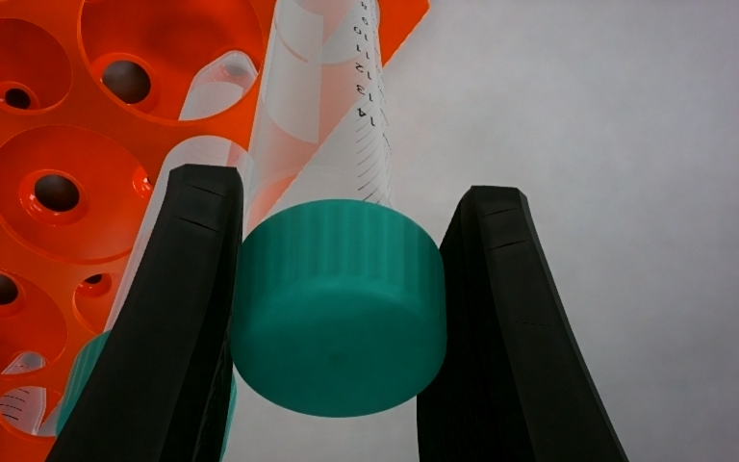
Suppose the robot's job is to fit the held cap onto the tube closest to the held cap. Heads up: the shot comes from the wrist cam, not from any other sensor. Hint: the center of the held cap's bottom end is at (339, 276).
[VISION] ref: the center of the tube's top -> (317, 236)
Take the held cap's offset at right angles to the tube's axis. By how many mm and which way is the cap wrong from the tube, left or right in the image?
2 mm right
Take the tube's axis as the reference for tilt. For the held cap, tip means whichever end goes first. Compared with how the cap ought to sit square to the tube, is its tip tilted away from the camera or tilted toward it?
Toward it
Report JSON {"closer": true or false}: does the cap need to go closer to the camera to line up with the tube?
{"closer": true}
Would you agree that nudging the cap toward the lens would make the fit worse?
No
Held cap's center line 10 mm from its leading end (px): (338, 353)
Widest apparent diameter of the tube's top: 164 px
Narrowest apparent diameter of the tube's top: 134 px
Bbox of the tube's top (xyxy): [234, 165, 398, 300]
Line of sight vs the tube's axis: 35°
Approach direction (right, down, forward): [-0.03, -0.56, 0.82]
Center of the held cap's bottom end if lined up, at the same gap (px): (316, 253)
